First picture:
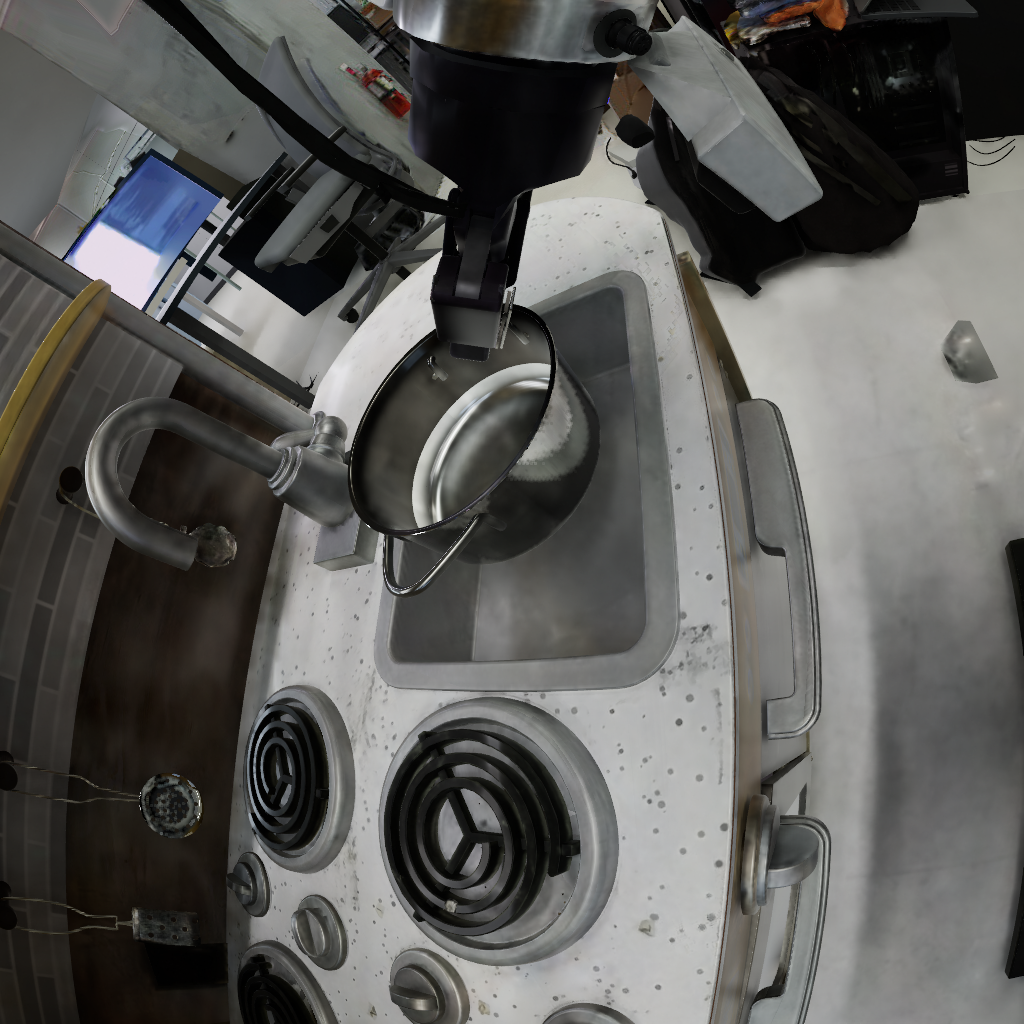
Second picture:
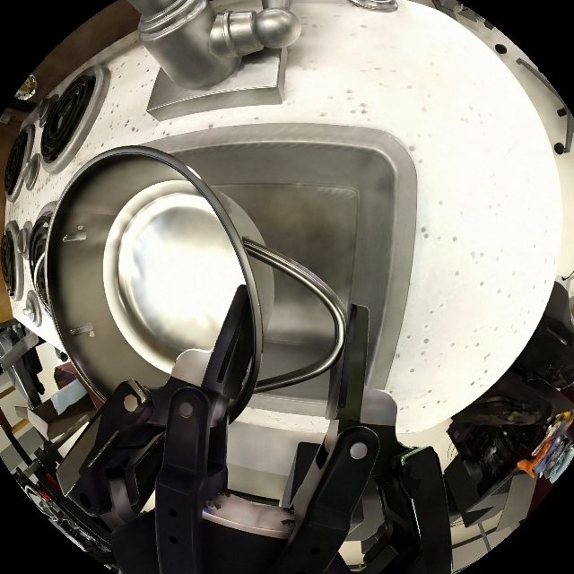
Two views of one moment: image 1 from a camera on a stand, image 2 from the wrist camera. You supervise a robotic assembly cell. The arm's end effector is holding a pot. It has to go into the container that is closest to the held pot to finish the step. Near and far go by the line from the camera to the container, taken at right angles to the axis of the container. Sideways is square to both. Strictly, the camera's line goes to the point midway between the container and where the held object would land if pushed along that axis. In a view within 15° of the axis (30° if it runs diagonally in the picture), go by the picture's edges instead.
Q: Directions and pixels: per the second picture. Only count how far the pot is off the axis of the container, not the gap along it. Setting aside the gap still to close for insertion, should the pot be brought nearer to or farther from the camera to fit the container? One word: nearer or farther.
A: nearer
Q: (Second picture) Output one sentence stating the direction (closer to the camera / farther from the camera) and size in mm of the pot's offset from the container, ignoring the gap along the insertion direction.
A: The pot is 9 mm farther from the camera.
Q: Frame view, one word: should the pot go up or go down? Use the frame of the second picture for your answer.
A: up
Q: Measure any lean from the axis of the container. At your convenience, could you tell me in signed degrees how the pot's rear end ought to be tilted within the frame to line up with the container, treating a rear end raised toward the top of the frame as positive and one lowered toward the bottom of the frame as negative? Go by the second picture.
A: +2°
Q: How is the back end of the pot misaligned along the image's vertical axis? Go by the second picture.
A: Tilted down
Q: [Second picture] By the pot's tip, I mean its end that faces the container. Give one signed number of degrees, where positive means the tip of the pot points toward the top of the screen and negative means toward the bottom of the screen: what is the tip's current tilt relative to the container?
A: 2
